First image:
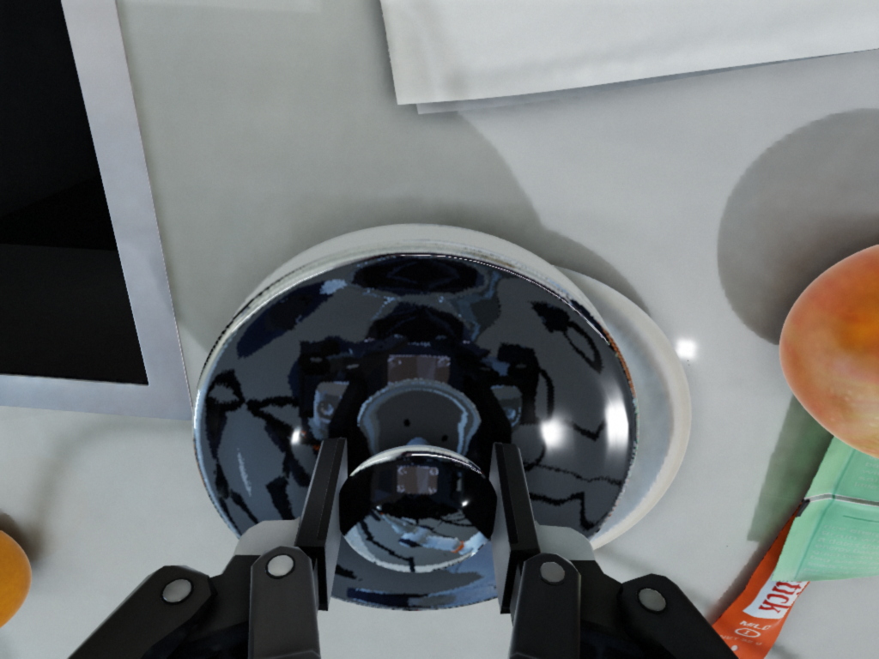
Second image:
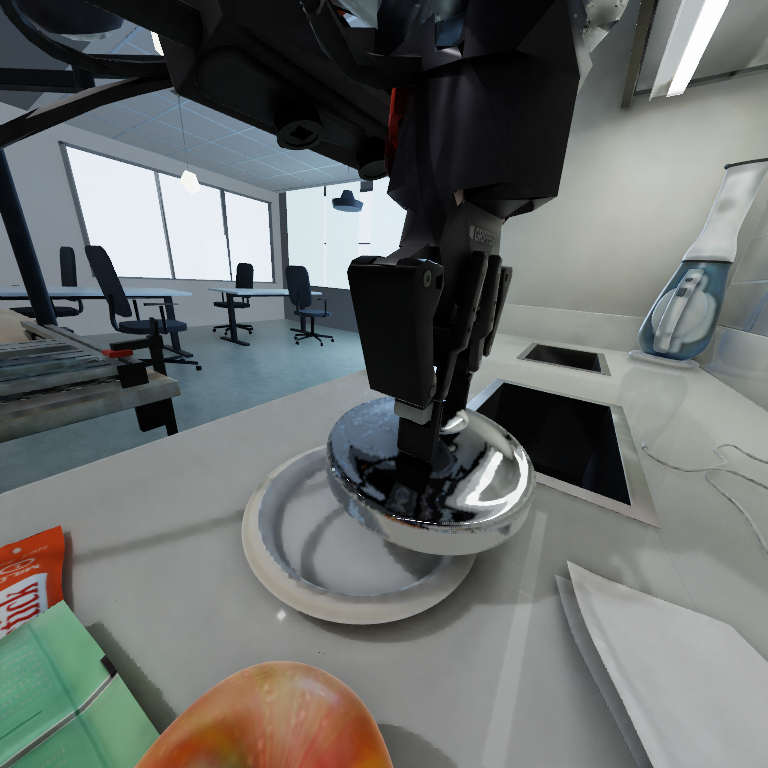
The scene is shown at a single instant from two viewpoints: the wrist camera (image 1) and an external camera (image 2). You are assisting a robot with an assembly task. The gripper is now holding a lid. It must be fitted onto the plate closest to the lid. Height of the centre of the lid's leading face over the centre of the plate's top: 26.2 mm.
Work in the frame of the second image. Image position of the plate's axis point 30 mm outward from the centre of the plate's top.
[368, 458]
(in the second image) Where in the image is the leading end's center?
[424, 463]
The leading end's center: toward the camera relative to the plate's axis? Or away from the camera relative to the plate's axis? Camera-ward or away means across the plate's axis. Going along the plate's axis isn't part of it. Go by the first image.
toward
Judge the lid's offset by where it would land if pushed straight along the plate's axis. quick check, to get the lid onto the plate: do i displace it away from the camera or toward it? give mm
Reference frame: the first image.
away from the camera, 30 mm
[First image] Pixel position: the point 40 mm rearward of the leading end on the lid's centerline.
[417, 515]
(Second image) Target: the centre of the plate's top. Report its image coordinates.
[366, 495]
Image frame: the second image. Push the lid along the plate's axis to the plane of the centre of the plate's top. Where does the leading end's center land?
[420, 494]
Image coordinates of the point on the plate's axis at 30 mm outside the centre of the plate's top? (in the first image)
[486, 505]
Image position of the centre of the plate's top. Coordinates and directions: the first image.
[483, 445]
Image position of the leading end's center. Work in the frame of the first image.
[418, 424]
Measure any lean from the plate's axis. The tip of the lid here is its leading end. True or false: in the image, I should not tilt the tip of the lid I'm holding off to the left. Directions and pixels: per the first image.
True
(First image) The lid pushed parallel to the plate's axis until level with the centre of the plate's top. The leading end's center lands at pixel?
[424, 378]
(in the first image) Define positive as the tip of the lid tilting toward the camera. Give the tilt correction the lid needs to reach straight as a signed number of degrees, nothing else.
4
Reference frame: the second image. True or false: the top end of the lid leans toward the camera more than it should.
True
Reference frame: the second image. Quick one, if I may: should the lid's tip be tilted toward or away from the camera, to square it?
Toward
